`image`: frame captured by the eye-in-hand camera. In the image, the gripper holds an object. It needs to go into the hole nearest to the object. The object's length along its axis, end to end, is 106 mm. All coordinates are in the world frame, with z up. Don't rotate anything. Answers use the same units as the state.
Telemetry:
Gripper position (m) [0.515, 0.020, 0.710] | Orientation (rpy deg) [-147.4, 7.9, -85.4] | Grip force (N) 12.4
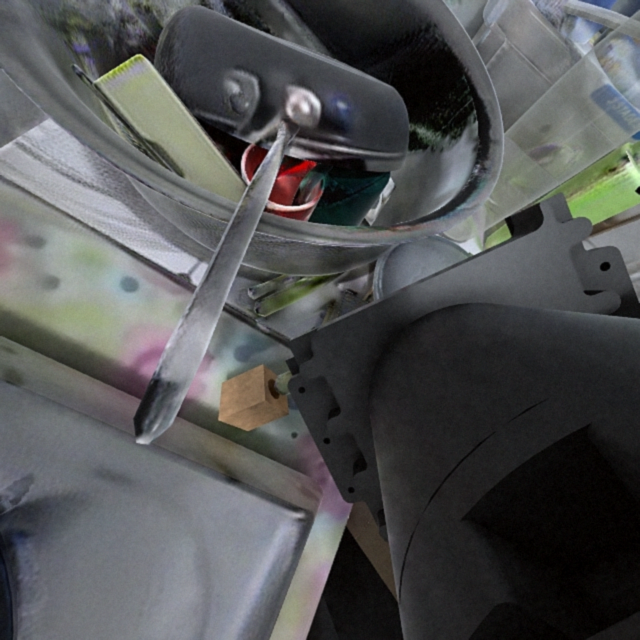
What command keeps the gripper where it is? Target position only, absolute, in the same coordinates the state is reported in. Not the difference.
[0.515, 0.020, 0.710]
